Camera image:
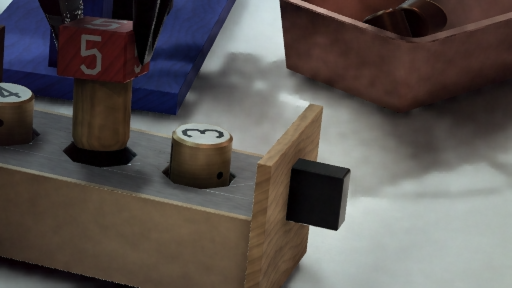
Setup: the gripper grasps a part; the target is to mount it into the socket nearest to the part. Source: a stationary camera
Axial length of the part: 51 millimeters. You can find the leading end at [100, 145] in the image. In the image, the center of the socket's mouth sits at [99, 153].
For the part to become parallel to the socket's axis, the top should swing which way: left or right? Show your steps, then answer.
Leading end at [100, 145]
50 mm back along its center line: [105, 26]
If it were straight, that would be at [108, 31]
The difference has a component of 3.6 px left
At about 2.46 px/mm, that's 3.6 / 2.46 = 1.5 mm
Its top leans asin(1.5 / 50) = 2° that way, so its leading end points right
Answer: right
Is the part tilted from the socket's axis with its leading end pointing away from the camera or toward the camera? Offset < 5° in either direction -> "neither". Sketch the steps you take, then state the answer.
If it were straight, the part would be seen about 68° from end-on
It's seen about 77° from end-on
Its top leans 77 - 68 = 9° away from the camera, so its leading end points toward the camera
Answer: toward
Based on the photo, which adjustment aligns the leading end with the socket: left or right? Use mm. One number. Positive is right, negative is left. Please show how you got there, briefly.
Leading end at [100, 145], socket at [99, 153]
Gap along the axis ≈ 4.5 mm
Pushed straight in, it lands at [99, 155]
Its miss has a component of 0.1 px left
Scale that way ≈ 2.41 px/mm
Offset = 0.1 / 2.41 = 0.0 mm
Answer: 0.0
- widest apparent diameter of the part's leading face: 53 px
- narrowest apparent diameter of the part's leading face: 12 px
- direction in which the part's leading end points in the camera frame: [-0.06, 0.97, 0.22]
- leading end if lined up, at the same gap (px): [100, 143]
